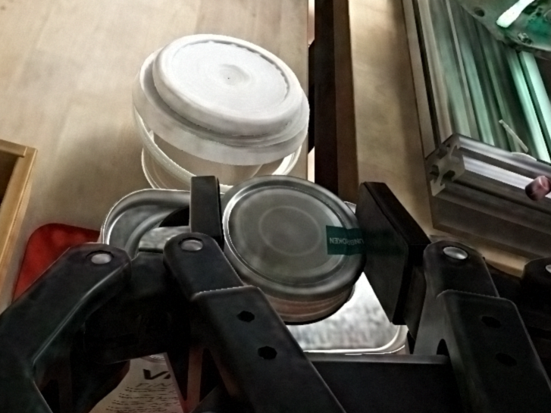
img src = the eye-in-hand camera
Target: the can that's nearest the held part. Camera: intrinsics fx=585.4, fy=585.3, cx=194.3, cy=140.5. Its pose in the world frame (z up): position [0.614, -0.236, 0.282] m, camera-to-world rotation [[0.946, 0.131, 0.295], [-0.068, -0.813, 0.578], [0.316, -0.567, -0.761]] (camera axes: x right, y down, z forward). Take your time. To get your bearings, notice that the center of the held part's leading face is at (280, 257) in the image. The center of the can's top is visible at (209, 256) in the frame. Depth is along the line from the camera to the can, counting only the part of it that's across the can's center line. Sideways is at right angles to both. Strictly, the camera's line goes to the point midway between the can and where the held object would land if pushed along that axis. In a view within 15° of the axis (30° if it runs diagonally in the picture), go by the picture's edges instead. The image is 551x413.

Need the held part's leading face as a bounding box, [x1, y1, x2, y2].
[207, 201, 354, 325]
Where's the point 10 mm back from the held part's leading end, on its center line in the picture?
(287, 236)
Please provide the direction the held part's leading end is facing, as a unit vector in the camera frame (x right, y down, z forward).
[-0.10, 0.73, 0.67]
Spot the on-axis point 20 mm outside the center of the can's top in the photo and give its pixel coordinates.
(232, 228)
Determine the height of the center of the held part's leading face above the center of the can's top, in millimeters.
23 mm
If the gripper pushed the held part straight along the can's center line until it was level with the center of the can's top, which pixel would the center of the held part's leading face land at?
(249, 288)
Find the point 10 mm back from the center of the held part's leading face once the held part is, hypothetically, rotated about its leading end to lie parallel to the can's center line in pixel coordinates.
(296, 242)
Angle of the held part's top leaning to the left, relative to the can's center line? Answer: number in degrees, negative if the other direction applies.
16
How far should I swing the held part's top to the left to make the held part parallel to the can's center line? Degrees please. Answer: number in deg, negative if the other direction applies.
-16
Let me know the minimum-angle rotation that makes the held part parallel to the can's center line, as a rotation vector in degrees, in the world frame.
[12, 12, 0]
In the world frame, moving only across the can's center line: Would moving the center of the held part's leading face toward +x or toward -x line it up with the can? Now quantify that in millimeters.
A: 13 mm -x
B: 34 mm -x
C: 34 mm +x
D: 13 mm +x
A
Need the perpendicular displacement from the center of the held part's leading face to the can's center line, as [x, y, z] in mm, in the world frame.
[-12.7, 9.9, 0.0]
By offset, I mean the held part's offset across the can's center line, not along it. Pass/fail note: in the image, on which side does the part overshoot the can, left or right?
Right
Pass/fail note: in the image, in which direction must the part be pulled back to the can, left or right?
Left
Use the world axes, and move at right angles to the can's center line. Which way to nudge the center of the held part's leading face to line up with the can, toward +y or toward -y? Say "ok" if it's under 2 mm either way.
+y
